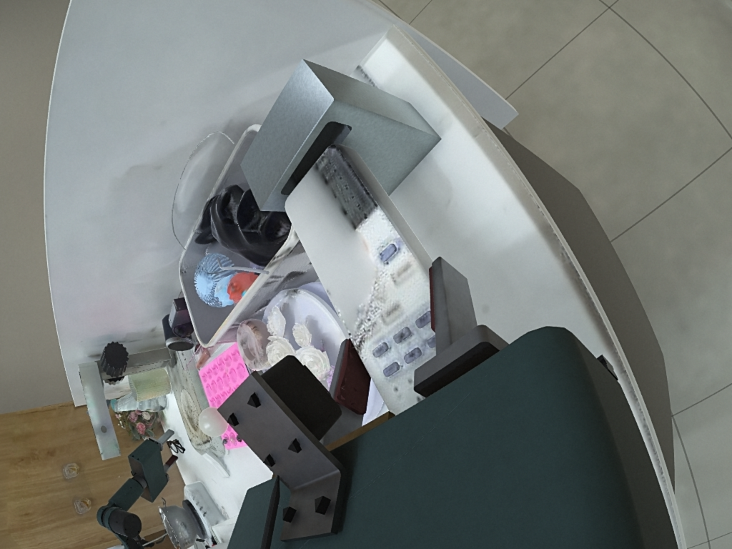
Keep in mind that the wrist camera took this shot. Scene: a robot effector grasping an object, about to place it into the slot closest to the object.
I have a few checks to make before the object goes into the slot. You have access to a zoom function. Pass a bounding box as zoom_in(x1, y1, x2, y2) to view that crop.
zoom_in(240, 0, 620, 380)
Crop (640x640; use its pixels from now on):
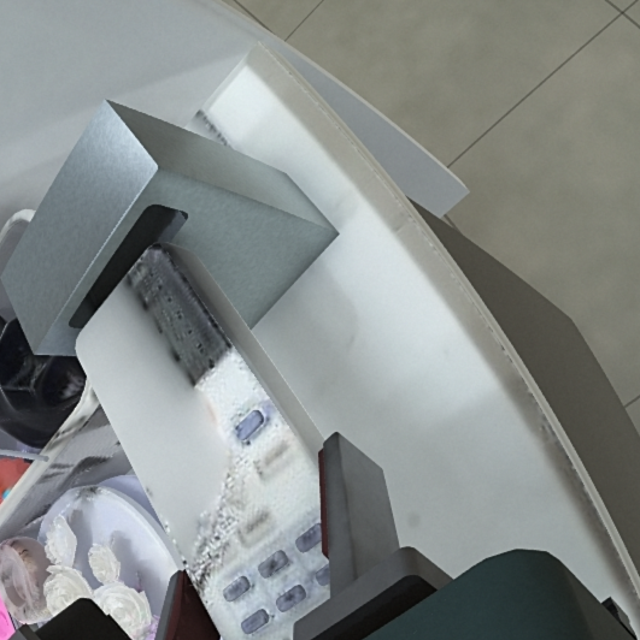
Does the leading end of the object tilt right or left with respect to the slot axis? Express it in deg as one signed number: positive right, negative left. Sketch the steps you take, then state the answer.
Leading end at (126, 293)
50 mm back along its center line: (193, 405)
If it were straight, that would be at (192, 406)
The difference has a component of 0.9 px right
At about 3.25 px/mm, that's 0.9 / 3.25 = 0.3 mm
Its rear end leans asin(0.3 / 50) = 0° that way
=> 0
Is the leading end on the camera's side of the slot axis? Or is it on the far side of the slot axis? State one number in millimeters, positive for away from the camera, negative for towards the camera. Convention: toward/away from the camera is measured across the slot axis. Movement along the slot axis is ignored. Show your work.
Leading end at (126, 293), slot at (125, 271)
Gap along the axis ≈ 1.6 mm
Pushed straight in, it lands at (124, 290)
Its miss has a component of 15.7 px away from the camera
Scale that way ≈ 1.77 px/mm
Offset = 15.7 / 1.77 = 8.9 mm
=> +8.9
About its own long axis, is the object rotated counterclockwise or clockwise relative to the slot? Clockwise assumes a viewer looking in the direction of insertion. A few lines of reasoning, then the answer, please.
Across its leading end, its midline runs from (88, 340) to (168, 243)
Matched to the slot, that would run from (93, 340) to (163, 241)
So it's rolled about 5° clockwise
=> Clockwise
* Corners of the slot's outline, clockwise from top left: (149, 201), (191, 213), (106, 330), (65, 327)
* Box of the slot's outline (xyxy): [65, 201, 191, 330]
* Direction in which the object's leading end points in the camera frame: [-0.47, -0.81, 0.33]
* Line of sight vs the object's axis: 53°
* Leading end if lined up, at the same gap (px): (127, 274)
